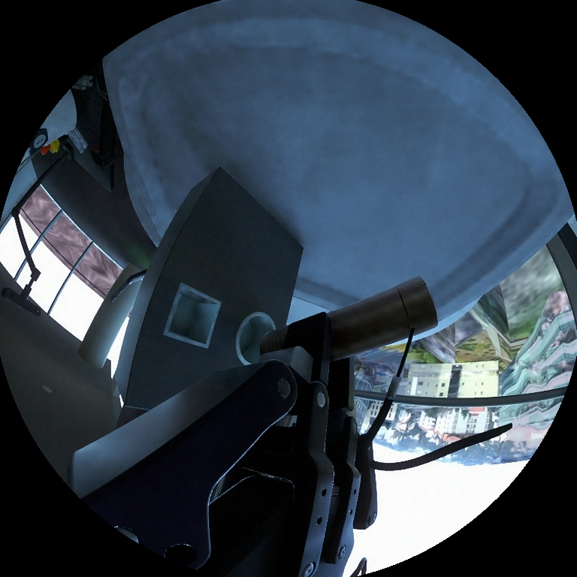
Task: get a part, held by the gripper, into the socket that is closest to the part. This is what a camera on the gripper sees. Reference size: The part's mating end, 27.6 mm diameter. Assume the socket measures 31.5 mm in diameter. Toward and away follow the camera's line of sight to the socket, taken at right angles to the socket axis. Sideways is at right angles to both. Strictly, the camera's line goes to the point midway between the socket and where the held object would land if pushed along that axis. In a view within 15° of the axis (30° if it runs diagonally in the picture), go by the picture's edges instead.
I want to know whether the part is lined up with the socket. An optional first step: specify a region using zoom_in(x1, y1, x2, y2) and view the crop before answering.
zoom_in(200, 270, 480, 550)
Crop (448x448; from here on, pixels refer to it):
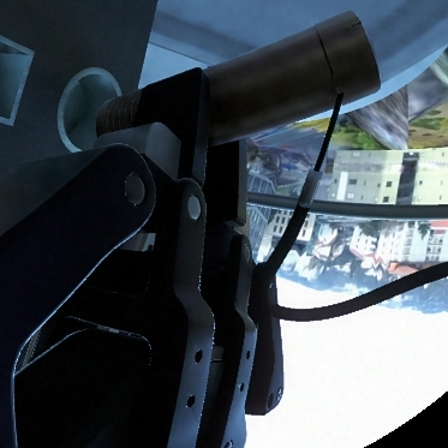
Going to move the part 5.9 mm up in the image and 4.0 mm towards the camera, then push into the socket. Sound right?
No. Tilt the part's tail end 22° down in the image, pivoting on its leading end. Then make that move, and slide it straight in.
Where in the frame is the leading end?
(119, 133)
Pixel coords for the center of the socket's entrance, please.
(93, 112)
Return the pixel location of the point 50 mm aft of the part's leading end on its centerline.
(243, 96)
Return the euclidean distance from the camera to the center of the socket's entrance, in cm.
13.2 cm
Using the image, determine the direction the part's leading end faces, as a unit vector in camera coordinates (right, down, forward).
[-0.81, 0.38, 0.46]
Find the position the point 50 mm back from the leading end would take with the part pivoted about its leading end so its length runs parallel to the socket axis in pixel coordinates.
(245, 156)
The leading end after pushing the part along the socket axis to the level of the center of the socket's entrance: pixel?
(97, 128)
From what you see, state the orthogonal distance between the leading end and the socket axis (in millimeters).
7.1 mm
